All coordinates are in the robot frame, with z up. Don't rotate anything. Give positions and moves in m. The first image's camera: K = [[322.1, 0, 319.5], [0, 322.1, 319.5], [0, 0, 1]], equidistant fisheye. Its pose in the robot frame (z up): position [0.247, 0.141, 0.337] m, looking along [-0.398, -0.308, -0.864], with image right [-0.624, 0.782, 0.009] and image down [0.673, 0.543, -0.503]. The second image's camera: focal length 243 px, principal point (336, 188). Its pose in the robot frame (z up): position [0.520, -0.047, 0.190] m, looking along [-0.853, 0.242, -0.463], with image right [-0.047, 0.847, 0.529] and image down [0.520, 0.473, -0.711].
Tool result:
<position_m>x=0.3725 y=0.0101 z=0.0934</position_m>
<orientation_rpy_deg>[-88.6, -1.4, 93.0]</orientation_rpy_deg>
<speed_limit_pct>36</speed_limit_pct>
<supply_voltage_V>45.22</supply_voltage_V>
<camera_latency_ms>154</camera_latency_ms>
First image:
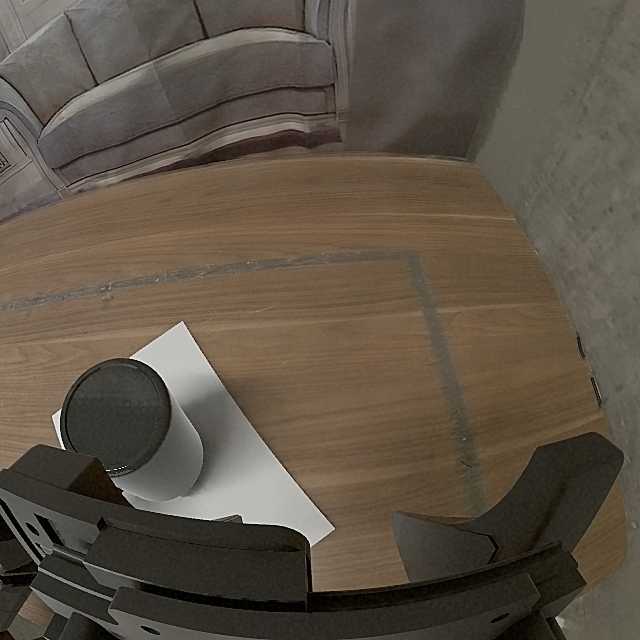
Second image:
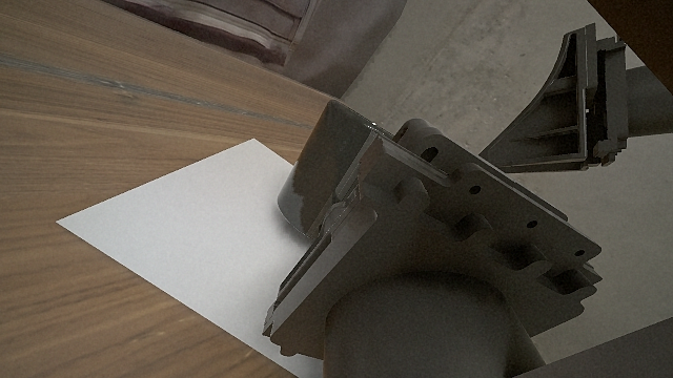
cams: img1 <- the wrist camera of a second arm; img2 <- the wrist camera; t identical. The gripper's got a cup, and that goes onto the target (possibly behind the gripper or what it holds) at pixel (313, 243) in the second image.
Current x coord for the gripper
0.3725

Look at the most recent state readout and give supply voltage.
45.22 V

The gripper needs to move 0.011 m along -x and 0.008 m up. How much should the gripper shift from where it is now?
x=-0.0110 y=0.0000 z=0.0080
